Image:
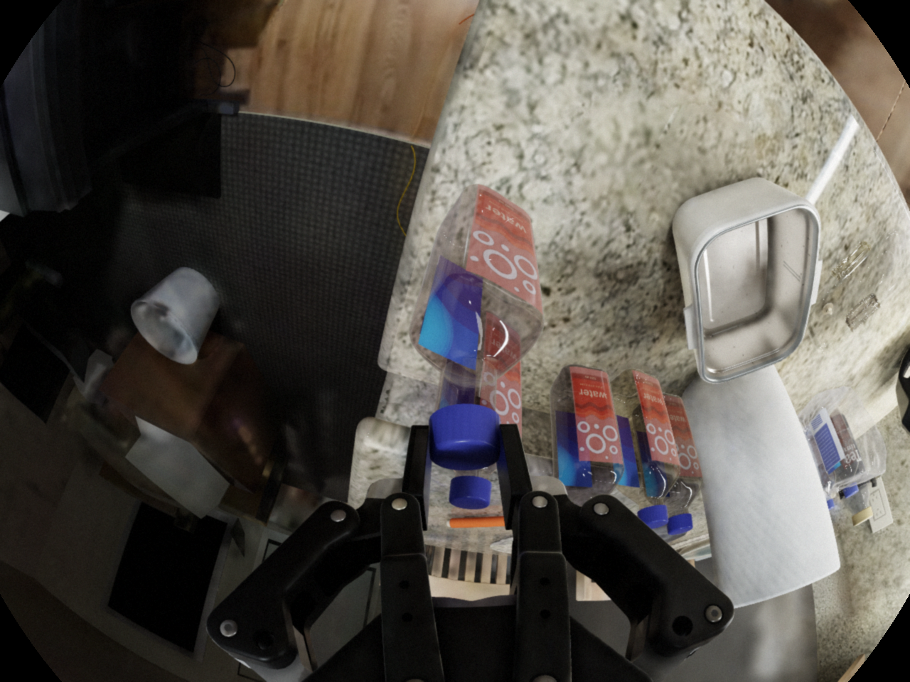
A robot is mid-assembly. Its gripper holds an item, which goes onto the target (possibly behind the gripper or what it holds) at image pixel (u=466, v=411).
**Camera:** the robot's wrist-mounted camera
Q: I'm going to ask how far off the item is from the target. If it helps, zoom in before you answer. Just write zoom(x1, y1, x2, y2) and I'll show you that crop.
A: zoom(420, 390, 530, 500)
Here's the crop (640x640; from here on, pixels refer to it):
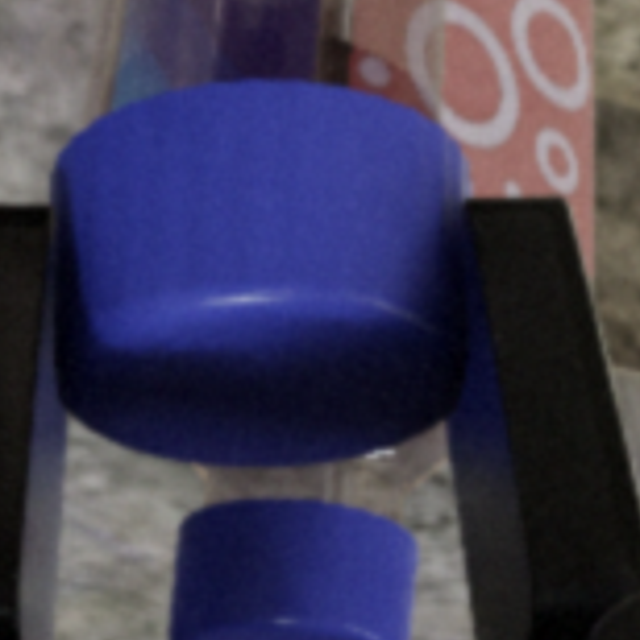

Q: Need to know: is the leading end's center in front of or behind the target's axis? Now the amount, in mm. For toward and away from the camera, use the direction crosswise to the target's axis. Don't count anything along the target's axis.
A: behind, 0.1 mm

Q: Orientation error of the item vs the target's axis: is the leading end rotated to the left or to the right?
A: left

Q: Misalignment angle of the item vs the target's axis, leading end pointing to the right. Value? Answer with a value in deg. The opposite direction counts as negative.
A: -6.0
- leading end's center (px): (260, 190)
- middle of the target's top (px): (270, 125)
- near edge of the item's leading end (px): (272, 79)
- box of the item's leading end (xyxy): [49, 80, 470, 284]
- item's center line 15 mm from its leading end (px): (263, 374)
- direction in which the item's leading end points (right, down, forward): [0.00, -0.74, 0.67]
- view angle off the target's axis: 57.8°
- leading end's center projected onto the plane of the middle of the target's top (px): (267, 126)
